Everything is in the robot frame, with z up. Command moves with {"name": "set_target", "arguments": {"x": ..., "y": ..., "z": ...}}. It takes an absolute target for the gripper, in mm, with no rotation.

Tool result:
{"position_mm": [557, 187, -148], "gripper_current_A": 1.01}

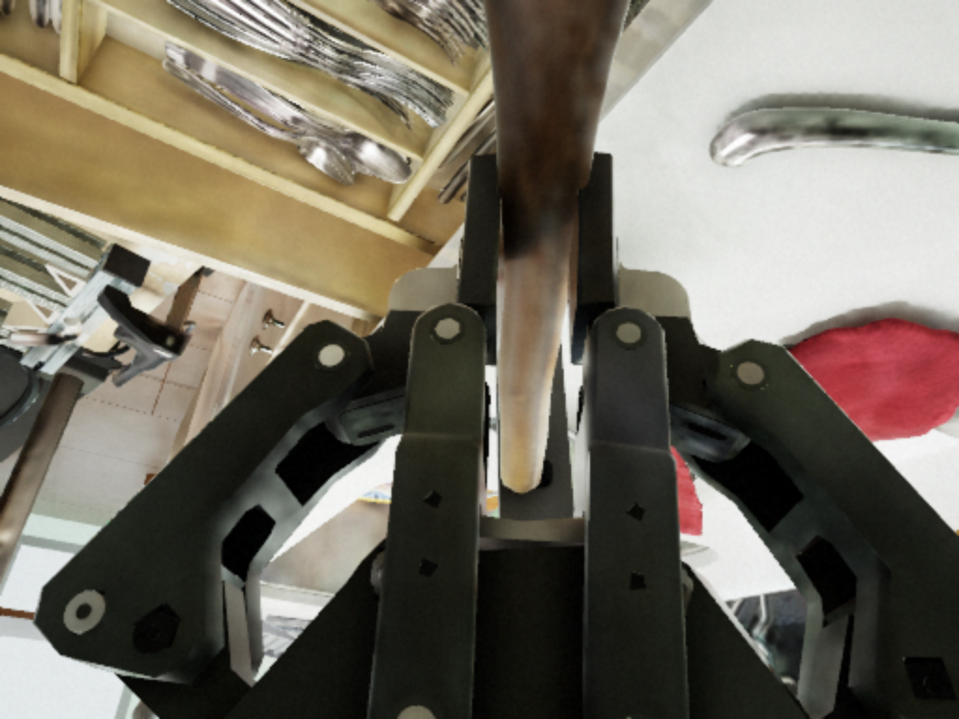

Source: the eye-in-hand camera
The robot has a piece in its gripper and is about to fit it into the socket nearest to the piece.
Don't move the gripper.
{"name": "set_target", "arguments": {"x": 557, "y": 187, "z": -148}}
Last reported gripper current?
1.01 A
